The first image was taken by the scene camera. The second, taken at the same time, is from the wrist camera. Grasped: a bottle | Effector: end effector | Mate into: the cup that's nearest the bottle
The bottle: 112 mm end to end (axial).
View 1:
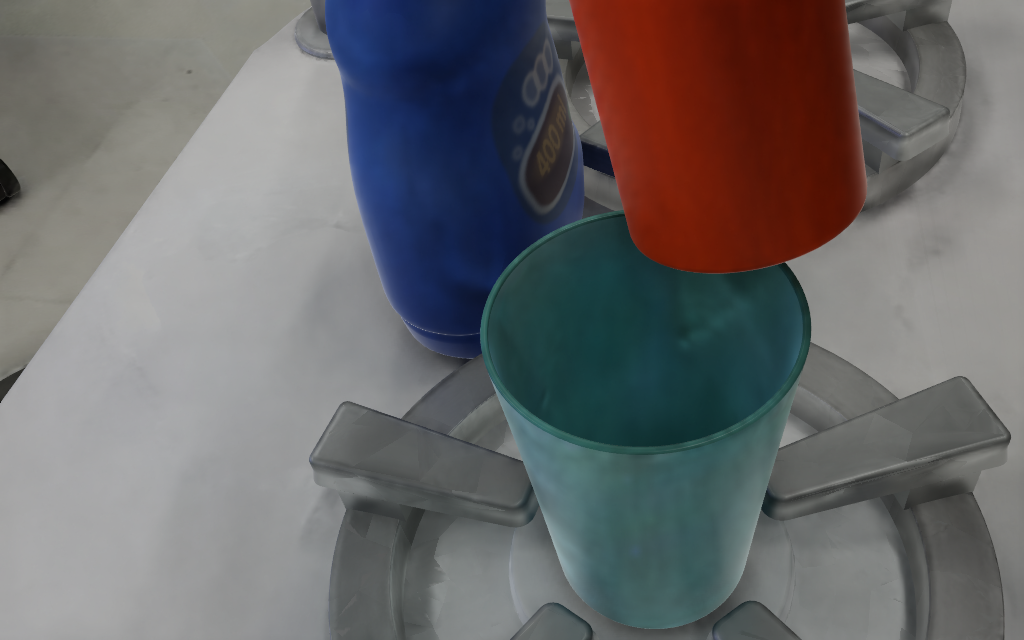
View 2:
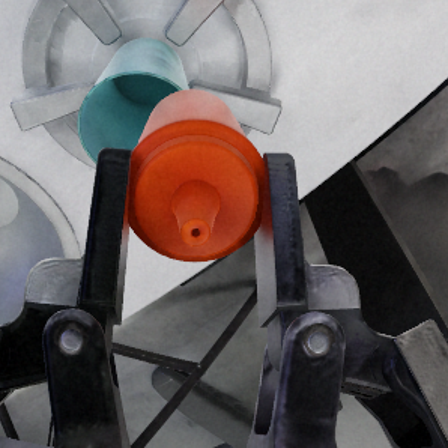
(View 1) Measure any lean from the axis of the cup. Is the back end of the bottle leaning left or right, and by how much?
Left, 11°
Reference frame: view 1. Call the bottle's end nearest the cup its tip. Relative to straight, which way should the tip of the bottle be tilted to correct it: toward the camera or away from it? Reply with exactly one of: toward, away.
away
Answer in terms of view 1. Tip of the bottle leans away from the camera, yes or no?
No
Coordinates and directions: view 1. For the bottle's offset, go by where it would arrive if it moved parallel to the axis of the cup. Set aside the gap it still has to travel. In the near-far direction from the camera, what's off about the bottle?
It's too far from the camera.
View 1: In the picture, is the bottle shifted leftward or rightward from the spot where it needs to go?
It's shifted rightward.
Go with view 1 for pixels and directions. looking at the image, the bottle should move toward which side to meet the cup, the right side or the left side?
the left side
